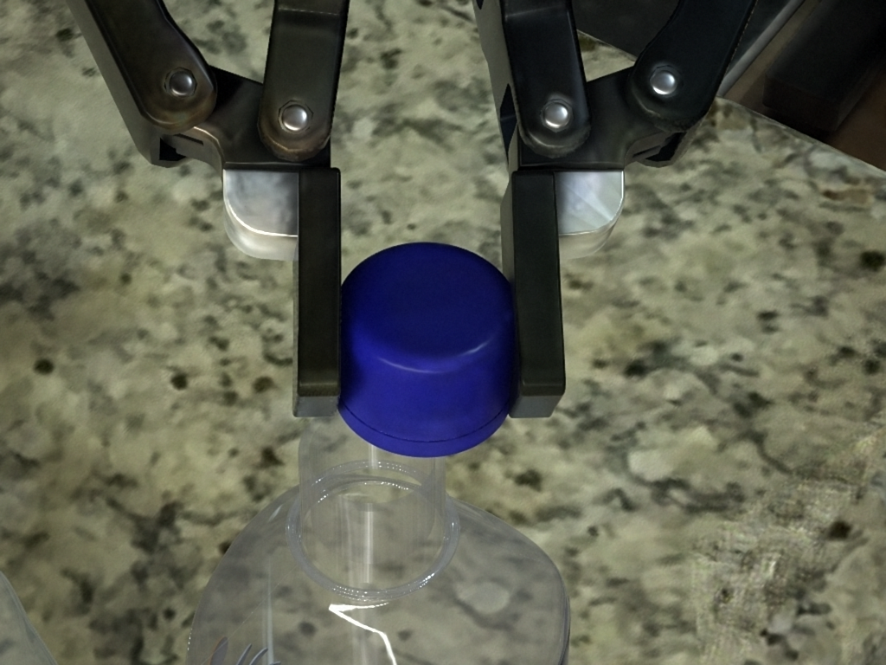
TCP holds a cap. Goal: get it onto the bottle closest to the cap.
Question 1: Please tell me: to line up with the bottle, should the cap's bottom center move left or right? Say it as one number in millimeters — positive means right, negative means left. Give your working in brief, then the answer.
Bottom at [422, 391], bottle at [372, 453]
Gap along the axis ≈ 16.7 mm
Pushed straight on, it lands at [421, 453]
Its miss has a component of 49.4 px right
Scale that way ≈ 5.87 px/mm
Offset = 49.4 / 5.87 = 8.4 mm
Final answer: -8.4
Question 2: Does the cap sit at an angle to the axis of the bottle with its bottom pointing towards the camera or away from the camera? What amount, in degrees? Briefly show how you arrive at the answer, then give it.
Bottom at [422, 391]
20 mm back along its center line: [427, 308]
If it were straight, that would be at [424, 311]
The difference has a component of 3.4 px away from the camera
At about 4.63 px/mm, that's 3.4 / 4.63 = 0.7 mm
Its rear end leans asin(0.7 / 20) = 2° that way, so its bottom points towards the camera
Final answer: 2° towards
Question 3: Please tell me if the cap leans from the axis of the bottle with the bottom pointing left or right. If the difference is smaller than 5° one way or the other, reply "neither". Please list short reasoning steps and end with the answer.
Bottom at [422, 391]
20 mm back along its center line: [427, 308]
If it were straight, that would be at [424, 311]
The difference has a component of 2.8 px right
At about 6.17 px/mm, that's 2.8 / 6.17 = 0.5 mm
Its rear end leans asin(0.5 / 20) = 1° that way, so its bottom points left
Final answer: neither
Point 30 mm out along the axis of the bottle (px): [372, 337]
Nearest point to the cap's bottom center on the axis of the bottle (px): [372, 390]
